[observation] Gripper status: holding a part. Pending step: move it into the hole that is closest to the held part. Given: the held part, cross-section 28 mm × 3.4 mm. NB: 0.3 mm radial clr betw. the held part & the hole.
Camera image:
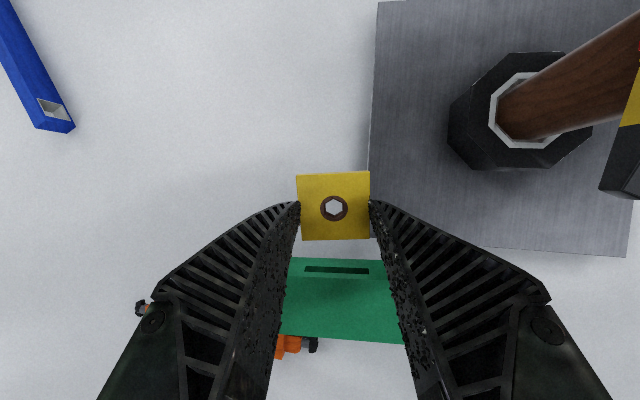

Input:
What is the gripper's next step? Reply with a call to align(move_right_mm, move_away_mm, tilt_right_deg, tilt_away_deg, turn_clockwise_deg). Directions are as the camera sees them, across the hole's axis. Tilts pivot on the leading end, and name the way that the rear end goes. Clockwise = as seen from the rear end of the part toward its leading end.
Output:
align(-0.2, 0.2, 0, -3, 5)

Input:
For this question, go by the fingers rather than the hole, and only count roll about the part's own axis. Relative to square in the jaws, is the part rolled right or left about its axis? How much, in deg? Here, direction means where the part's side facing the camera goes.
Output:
right, 1°

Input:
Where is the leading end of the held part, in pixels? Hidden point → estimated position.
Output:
[335, 238]

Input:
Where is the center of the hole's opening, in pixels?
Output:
[336, 270]

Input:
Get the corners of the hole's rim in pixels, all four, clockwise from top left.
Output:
[305, 265], [368, 268], [369, 274], [303, 271]

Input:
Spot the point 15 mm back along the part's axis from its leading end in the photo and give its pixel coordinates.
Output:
[333, 204]

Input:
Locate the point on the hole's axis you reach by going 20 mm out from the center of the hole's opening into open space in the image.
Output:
[334, 231]

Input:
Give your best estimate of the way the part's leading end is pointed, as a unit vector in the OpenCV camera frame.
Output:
[0.06, 0.94, 0.33]

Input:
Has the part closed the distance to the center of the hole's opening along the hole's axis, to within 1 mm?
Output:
no

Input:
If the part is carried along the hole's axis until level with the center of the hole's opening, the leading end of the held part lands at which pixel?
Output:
[336, 270]

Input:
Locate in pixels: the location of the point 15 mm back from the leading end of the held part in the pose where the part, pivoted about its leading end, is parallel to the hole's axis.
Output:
[334, 205]
